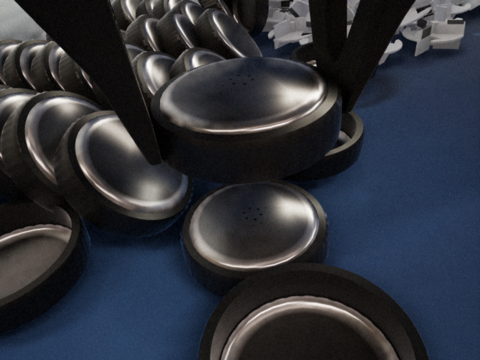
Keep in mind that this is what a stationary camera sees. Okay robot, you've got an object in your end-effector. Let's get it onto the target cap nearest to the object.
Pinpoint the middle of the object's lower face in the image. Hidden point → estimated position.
(246, 128)
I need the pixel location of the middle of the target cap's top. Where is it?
(252, 213)
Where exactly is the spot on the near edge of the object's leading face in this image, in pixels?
(252, 185)
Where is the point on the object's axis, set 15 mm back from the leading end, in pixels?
(242, 83)
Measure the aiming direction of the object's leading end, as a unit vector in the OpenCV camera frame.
[0.09, 0.78, 0.61]
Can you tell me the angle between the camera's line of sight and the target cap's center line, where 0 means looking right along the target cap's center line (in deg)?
48°
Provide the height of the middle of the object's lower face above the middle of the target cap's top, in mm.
37.5 mm
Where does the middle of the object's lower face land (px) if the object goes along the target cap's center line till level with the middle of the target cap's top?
(255, 216)
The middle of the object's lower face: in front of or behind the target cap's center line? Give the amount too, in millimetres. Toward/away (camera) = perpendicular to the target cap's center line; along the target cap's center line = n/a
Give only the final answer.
in front, 1.7 mm
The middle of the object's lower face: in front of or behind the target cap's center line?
in front
